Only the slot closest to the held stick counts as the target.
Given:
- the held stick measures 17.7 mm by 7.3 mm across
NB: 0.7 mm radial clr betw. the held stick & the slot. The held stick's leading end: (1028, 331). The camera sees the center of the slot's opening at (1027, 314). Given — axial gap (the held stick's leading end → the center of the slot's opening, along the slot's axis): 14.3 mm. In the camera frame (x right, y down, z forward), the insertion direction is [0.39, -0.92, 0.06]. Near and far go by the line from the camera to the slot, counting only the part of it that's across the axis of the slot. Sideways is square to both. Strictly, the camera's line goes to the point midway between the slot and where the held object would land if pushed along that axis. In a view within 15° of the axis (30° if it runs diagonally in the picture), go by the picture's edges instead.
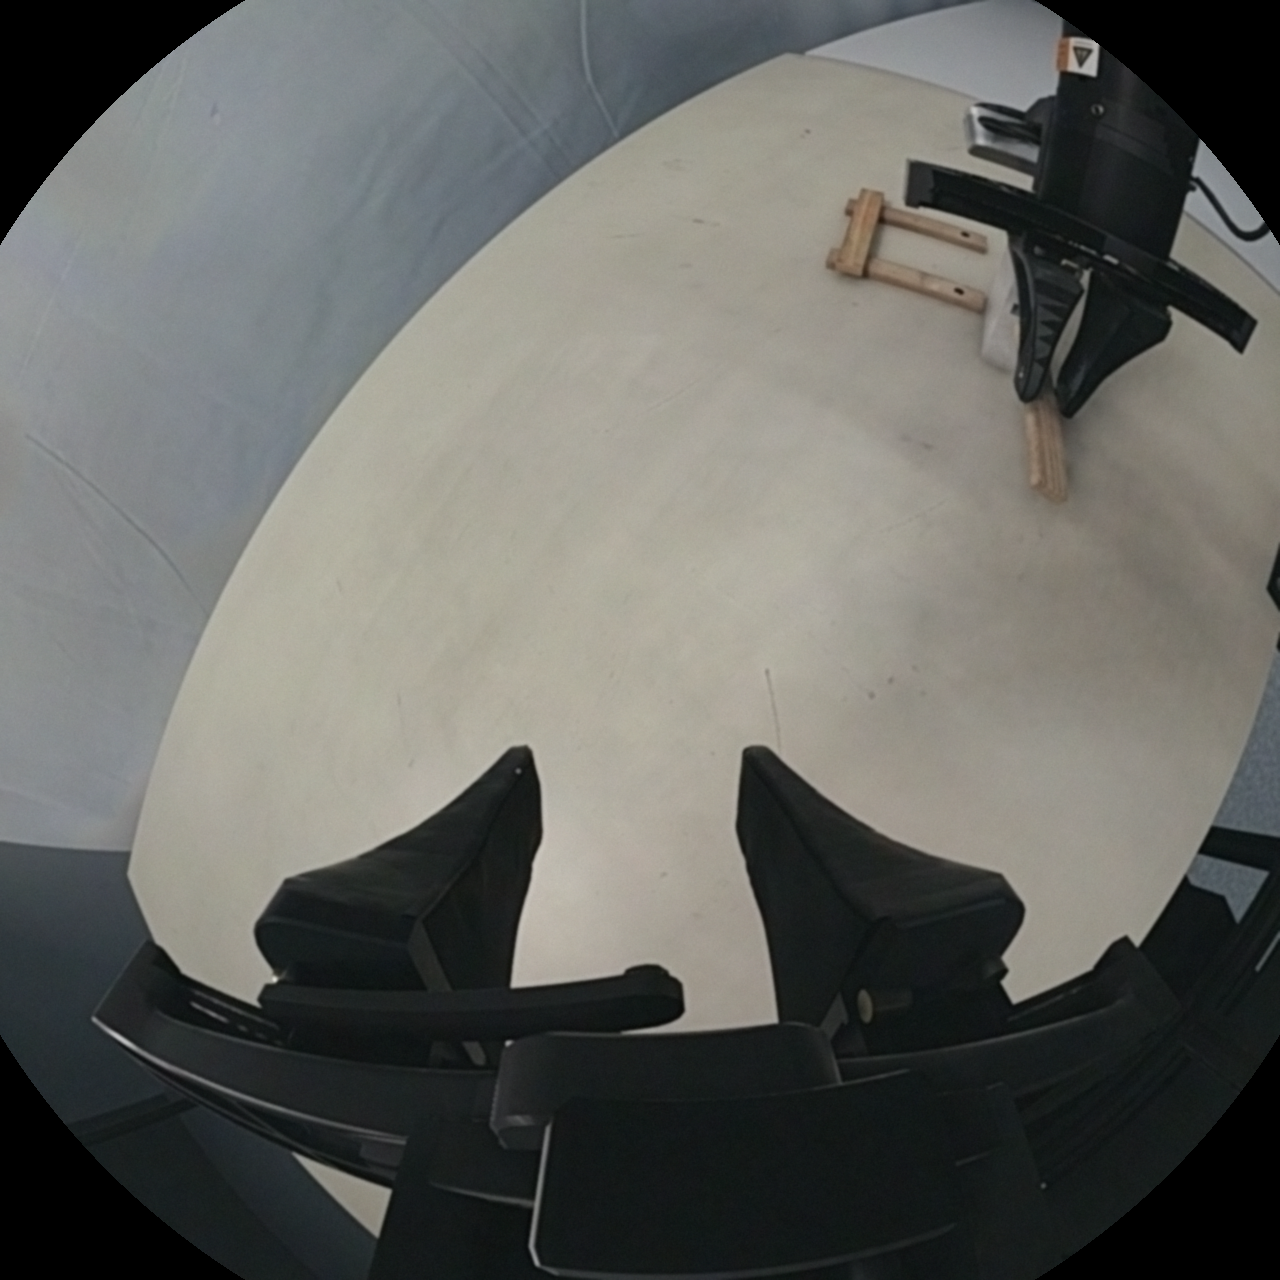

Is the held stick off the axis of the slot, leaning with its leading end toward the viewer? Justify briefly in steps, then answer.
If it were straight, the held stick would be seen about 42° from end-on
It's seen about 37° from end-on
Its rear end leans 42 - 37 = 5° toward the viewer, so its leading end points away from the viewer
So: No
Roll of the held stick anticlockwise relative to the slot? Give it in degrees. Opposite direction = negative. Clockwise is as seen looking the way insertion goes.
-18
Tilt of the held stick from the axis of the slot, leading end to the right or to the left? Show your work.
Leading end at (1028, 331)
50 mm back along its center line: (1039, 394)
If it were straight, that would be at (1024, 398)
The difference has a component of 14.1 px to the right
At about 1.98 px/mm, that's 14.1 / 1.98 = 7.1 mm
Its rear end leans asin(7.1 / 50) = 8° that way, so its leading end points to the left
So: Left
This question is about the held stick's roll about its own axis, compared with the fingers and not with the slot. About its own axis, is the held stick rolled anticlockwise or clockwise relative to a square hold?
Clockwise
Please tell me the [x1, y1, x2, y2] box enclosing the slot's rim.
[1009, 302, 1045, 326]
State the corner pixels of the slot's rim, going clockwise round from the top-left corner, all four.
(1014, 302), (1045, 316), (1040, 326), (1009, 313)
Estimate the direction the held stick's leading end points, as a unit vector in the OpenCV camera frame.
[0.32, -0.92, 0.21]
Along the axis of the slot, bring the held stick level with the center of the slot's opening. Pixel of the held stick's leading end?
(1028, 315)
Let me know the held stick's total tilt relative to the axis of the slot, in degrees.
10 deg
